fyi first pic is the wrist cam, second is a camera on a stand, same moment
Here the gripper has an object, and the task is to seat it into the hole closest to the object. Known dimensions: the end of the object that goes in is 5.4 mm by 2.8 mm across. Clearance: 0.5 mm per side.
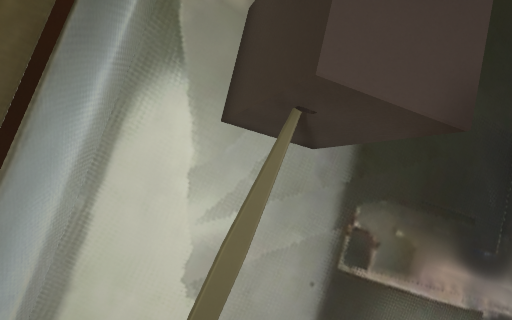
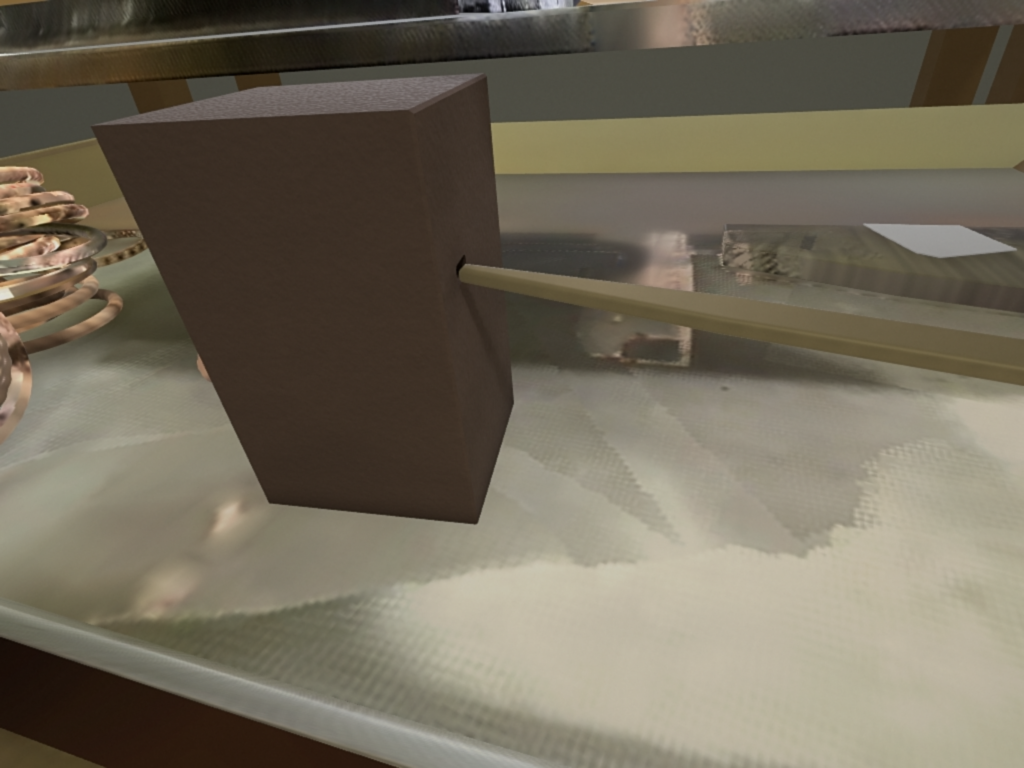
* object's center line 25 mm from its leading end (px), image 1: [260, 192]
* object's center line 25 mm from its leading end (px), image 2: [608, 296]
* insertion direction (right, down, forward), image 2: [-0.98, -0.05, 0.19]
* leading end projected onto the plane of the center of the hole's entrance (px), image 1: [298, 106]
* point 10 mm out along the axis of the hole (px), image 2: [518, 270]
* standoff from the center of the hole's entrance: 0.9 mm
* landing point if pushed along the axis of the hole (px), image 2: [457, 272]
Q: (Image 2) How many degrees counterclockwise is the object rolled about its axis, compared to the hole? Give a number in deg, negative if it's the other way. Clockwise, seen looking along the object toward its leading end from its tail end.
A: +5
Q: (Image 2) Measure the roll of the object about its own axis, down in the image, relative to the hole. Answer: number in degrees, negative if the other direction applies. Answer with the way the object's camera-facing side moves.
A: +5
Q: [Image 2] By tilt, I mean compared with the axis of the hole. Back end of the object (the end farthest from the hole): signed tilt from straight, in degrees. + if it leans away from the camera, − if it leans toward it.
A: -8°
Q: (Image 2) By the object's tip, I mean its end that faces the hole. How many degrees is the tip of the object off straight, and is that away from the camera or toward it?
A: 8°, away from the camera
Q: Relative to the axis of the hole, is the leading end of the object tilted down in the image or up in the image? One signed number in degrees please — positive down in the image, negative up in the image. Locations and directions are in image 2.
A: -8
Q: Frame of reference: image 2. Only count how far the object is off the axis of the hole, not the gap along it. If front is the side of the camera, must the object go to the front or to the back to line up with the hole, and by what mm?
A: To the back, 2.8 mm.
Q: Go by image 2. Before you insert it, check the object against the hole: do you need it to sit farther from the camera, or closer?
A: Farther
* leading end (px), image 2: [462, 272]
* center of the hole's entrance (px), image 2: [461, 270]
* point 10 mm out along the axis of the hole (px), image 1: [297, 144]
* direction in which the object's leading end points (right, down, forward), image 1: [0.41, -0.90, 0.11]
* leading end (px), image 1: [297, 110]
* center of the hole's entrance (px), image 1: [305, 110]
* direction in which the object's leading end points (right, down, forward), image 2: [-0.93, -0.21, 0.30]
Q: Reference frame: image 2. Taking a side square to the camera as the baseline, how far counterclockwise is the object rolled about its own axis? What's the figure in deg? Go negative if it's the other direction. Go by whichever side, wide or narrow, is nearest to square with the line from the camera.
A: +31
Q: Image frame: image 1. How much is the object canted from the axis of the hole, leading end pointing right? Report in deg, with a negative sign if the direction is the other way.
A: +11
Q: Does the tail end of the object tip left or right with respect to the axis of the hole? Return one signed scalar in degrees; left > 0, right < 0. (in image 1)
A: +11
